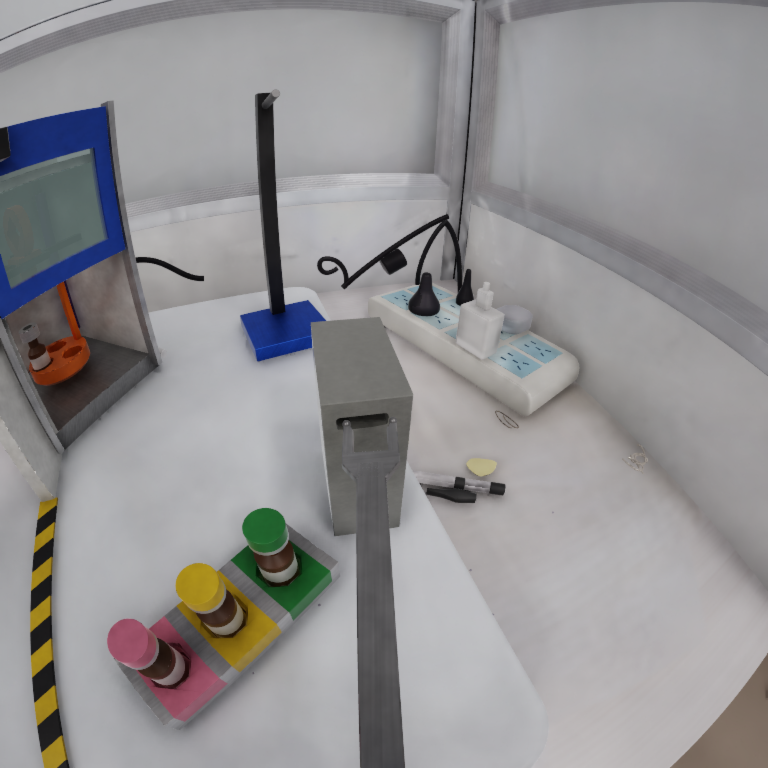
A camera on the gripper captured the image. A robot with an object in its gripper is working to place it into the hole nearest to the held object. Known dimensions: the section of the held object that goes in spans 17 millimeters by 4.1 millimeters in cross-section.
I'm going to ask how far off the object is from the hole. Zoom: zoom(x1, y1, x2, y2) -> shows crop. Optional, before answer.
zoom(240, 330, 560, 650)
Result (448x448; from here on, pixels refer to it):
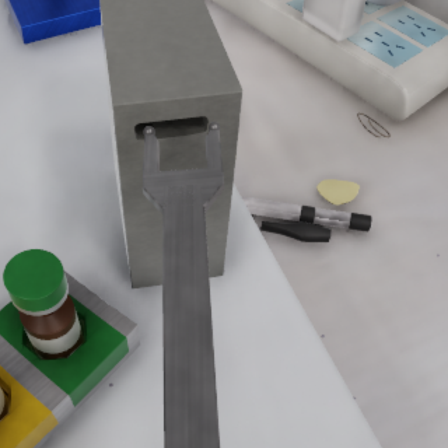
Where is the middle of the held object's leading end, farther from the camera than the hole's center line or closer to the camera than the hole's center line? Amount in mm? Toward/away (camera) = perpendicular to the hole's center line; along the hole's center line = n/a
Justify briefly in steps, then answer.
Leading end at (181, 126), hole at (171, 128)
Gap along the axis ≈ 11.4 mm
Pushed straight in, it lands at (173, 95)
Its miss has a component of 32.0 px closer to the camera
Scale that way ≈ 3.07 px/mm
Offset = 32.0 / 3.07 = 10.4 mm
=> 10.4 mm closer
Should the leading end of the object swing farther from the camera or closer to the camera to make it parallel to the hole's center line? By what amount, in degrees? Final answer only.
2° closer
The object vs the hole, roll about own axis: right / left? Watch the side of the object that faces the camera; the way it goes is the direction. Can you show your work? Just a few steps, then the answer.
Across its leading end, its midline runs from (144, 129) to (219, 123)
Matched to the hole, that would run from (143, 126) to (219, 126)
So it's rolled about 5° left
=> left
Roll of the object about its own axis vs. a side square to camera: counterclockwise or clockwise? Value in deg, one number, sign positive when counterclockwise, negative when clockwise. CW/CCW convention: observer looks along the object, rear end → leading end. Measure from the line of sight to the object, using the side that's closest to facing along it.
3
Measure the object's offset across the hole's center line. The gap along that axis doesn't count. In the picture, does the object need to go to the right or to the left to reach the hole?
It needs to go to the left.
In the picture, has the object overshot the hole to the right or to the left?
It has overshot to the right.
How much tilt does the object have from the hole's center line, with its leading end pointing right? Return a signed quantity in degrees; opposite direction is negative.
9
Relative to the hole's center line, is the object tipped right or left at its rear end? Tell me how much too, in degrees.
9° left
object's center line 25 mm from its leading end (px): (184, 214)
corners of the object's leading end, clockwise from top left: (142, 123), (219, 117), (219, 130), (144, 135)
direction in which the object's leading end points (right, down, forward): [-0.04, -0.60, 0.80]
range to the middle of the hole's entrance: 14.0 cm
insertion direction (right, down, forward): [-0.20, -0.59, 0.78]
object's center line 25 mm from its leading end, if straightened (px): (205, 212)
